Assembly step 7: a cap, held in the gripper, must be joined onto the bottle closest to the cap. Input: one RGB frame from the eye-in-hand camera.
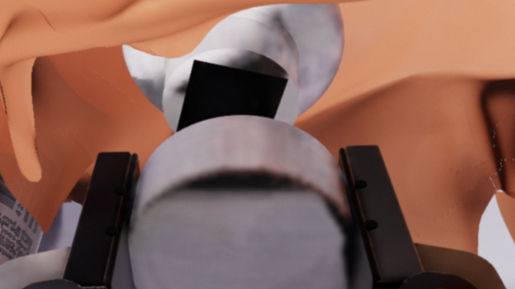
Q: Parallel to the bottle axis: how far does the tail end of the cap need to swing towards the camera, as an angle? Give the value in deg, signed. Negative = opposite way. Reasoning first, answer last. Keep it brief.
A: If it were straight, the cap would be seen about 46° from end-on
It's seen about 39° from end-on
Its tail end leans 46 - 39 = 7° nearer to the camera, so its leading end points further from the camera
Final answer: -7

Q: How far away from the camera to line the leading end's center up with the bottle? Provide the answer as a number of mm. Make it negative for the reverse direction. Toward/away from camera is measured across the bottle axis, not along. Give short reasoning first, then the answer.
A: Leading end at (241, 204), bottle at (230, 105)
Gap along the axis ≈ 33.8 mm
Pushed straight on, it lands at (242, 94)
Its miss has a component of 11.2 px nearer to the camera
Scale that way ≈ 3.55 px/mm
Offset = 11.2 / 3.55 = 3.2 mm
Final answer: 3.2

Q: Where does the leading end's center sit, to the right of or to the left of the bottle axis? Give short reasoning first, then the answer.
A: Leading end at (241, 204), bottle at (230, 105)
Gap along the axis ≈ 33.8 mm
Pushed straight on, it lands at (242, 94)
Its miss has a component of 11.9 px to the right
Scale that way ≈ 4.48 px/mm
Offset = 11.9 / 4.48 = 2.7 mm
Final answer: right

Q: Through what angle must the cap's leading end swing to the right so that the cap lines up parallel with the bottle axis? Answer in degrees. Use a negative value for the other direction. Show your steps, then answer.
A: Leading end at (241, 204)
10 mm back along its center line: (241, 241)
If it were straight, that would be at (240, 246)
The difference has a component of 0.6 px to the right
At about 5.74 px/mm, that's 0.6 / 5.74 = 0.1 mm
Its tail end leans asin(0.1 / 10) = 1° that way, so its leading end points to the left
Final answer: 1

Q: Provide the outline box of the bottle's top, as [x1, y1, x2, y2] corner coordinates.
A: [162, 47, 299, 156]

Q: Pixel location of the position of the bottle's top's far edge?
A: (229, 156)

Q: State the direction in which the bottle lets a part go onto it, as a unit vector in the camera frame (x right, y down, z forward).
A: [0.03, -0.66, 0.75]
